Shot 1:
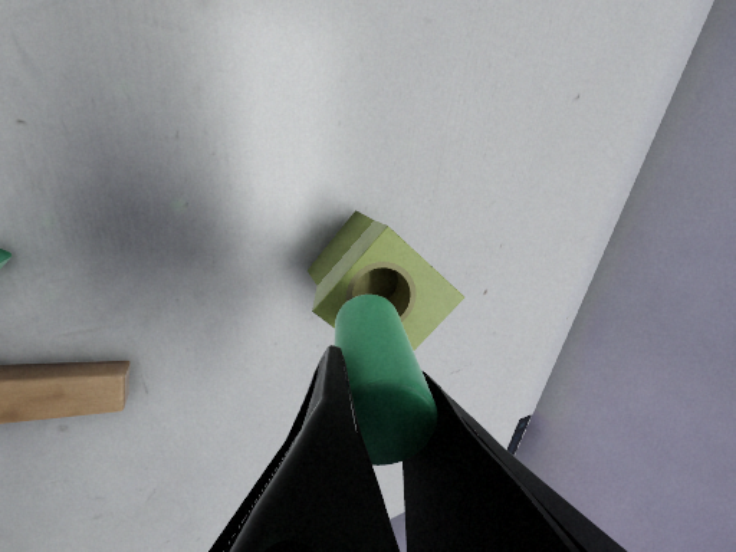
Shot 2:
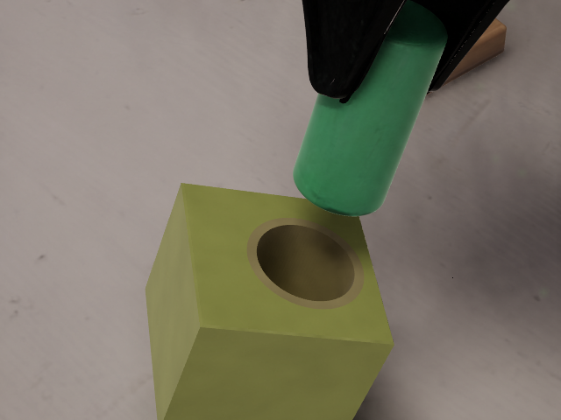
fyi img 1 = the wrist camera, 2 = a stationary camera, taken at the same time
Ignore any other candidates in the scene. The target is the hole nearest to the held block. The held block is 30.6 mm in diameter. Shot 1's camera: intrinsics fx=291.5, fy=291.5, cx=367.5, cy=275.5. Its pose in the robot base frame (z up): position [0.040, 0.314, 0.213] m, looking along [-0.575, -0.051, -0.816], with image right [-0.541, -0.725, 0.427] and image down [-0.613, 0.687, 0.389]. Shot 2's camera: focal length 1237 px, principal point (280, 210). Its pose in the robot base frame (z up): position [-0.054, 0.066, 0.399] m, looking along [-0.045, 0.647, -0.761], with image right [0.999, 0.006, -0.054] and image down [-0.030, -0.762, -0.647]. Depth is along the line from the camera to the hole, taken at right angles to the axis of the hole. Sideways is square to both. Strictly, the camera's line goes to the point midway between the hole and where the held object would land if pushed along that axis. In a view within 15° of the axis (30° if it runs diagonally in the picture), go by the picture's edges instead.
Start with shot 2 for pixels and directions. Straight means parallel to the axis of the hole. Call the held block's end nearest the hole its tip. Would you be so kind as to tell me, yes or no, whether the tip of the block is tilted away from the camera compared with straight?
No

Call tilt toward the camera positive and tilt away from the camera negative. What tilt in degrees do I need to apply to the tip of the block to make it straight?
-3°

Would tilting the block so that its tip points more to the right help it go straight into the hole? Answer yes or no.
no

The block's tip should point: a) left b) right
a

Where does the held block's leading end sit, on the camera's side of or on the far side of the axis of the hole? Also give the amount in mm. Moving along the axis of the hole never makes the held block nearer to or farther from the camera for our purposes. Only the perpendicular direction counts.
far side, 12 mm
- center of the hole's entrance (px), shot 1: (381, 296)
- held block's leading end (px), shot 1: (367, 322)
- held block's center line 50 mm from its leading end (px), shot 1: (380, 397)
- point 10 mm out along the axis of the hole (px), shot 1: (384, 302)
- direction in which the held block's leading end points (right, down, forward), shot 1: [-0.08, -0.32, 0.94]
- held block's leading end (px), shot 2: (337, 187)
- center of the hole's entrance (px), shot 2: (306, 262)
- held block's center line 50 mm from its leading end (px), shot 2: (386, 53)
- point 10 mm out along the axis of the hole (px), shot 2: (315, 240)
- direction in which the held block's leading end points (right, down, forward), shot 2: [-0.25, 0.77, 0.59]
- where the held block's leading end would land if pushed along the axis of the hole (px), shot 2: (314, 239)
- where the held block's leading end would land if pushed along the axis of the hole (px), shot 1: (362, 305)

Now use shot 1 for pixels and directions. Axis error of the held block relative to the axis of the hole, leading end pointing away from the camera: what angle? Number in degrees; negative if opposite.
-4
